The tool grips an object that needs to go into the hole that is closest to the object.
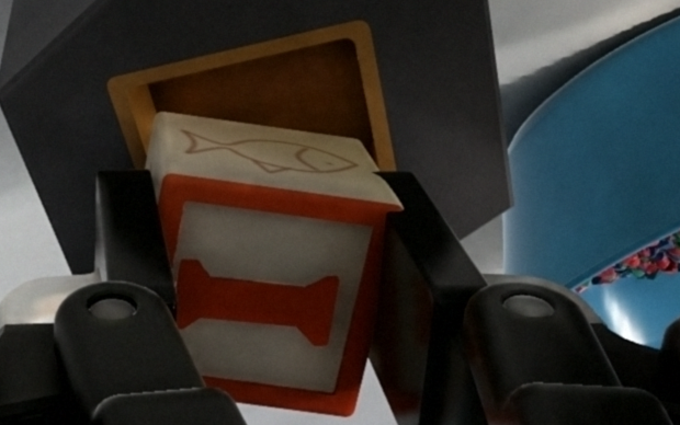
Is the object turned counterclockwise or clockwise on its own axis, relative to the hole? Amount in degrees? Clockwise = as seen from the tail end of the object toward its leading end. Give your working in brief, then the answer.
Across its leading end, its midline runs from x=137, y=206 to x=341, y=234
Matched to the hole, that would run from x=139, y=247 to x=340, y=192
So it's rolled about 25° clockwise
So: Clockwise, 25°

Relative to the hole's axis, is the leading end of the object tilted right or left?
Left

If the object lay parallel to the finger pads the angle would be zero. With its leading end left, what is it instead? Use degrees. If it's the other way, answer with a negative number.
-3

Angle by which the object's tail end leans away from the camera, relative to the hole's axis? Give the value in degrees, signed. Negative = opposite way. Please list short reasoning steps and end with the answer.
If it were straight, the object would be seen about 40° from end-on
It's seen about 20° from end-on
Its tail end leans 40 - 20 = 20° towards the camera, so its leading end points away from the camera
So: -20

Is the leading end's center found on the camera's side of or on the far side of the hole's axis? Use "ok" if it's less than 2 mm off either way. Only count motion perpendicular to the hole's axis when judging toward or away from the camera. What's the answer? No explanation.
Far side

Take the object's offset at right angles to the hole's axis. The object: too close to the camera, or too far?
Too far

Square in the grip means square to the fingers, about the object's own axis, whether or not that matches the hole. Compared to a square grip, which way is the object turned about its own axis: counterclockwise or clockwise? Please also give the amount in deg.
Clockwise, 7°
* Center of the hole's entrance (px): x=260, y=153
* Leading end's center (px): x=239, y=220
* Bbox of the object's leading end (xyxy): [122, 108, 362, 325]
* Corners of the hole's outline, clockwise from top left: x=122, y=89, x=353, y=35, x=390, y=213, x=180, y=255
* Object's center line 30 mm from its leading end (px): x=261, y=297
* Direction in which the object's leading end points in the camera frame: [0.01, -0.33, 0.94]
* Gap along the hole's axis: 9.7 mm
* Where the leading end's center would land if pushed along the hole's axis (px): x=237, y=180
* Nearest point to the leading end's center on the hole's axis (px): x=264, y=193
